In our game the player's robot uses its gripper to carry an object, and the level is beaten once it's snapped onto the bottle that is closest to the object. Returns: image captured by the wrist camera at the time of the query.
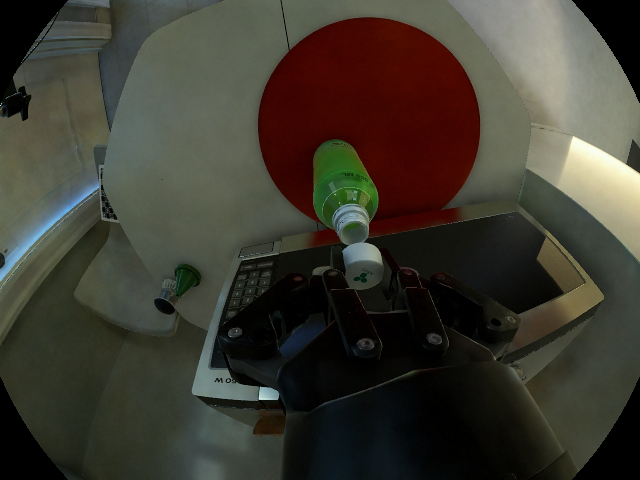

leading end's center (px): [359, 258]
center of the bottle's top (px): [353, 233]
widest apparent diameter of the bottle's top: 31 px
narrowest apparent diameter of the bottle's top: 25 px
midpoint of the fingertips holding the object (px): [358, 260]
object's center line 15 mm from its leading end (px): [362, 273]
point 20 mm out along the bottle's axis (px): [357, 249]
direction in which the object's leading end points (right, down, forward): [0.01, -0.62, 0.78]
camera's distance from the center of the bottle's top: 19.3 cm
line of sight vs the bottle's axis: 36 deg
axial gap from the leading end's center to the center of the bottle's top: 30.0 mm
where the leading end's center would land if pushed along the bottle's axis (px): [354, 233]
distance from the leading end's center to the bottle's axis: 0.3 mm
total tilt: 3 deg
